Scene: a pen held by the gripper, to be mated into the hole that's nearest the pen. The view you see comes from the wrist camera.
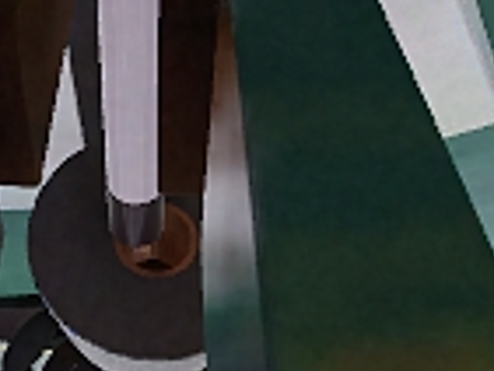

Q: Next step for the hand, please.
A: Tilt the pen's back end 21.2 degrees nearer to the camera, pivoting on its leading end. Move the pen 3 mm to the right. Then push it straight in.
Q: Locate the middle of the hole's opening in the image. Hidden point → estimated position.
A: (156, 239)
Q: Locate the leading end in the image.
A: (136, 231)
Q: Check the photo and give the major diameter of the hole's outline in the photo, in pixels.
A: 71 px
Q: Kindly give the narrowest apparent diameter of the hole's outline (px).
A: 63 px
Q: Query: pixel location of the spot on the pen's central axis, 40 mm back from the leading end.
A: (132, 36)
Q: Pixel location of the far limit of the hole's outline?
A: (157, 207)
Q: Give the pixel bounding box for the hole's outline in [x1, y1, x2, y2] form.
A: [120, 207, 191, 271]
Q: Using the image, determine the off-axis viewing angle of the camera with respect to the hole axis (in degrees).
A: 15.2 degrees
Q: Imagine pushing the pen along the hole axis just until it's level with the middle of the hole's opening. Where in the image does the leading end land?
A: (136, 241)
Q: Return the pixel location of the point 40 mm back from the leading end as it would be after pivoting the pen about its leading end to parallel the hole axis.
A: (136, 134)
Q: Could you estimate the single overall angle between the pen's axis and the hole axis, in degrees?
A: 21.3 degrees
